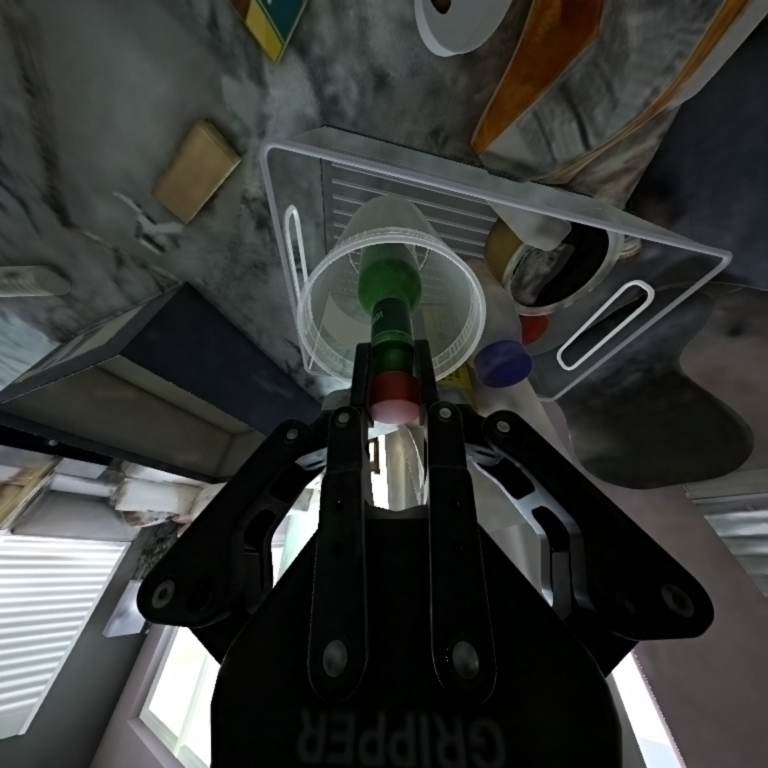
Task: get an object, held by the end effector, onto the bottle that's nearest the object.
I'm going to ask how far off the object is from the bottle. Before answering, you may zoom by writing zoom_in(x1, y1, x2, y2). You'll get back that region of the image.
zoom_in(340, 330, 440, 430)
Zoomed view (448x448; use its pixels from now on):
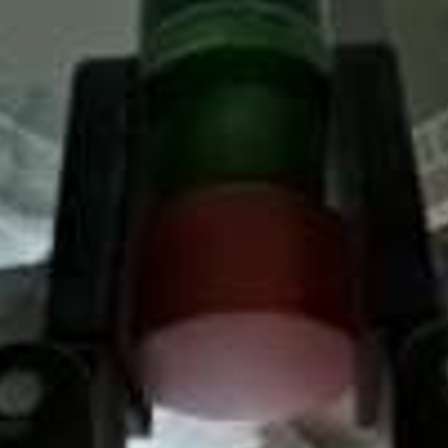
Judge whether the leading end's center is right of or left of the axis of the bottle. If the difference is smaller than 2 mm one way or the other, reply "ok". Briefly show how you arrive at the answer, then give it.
Leading end at [241, 252], bottle at [240, 234]
Gap along the axis ≈ 5.4 mm
Pushed straight on, it lands at [240, 213]
Its miss has a component of 1.0 px right
Scale that way ≈ 9.09 px/mm
Offset = 1.0 / 9.09 = 0.1 mm
Answer: ok
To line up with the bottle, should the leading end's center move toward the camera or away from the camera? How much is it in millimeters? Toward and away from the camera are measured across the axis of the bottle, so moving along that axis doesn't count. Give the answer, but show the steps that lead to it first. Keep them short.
Leading end at [241, 252], bottle at [240, 234]
Gap along the axis ≈ 5.4 mm
Pushed straight on, it lands at [240, 213]
Its miss has a component of 21.9 px toward the camera
Scale that way ≈ 5.76 px/mm
Offset = 21.9 / 5.76 = 3.8 mm
Answer: 3.8 mm away
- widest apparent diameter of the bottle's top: 181 px
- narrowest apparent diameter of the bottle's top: 115 px
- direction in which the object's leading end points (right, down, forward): [0.00, -0.80, 0.60]
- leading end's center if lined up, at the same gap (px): [241, 273]
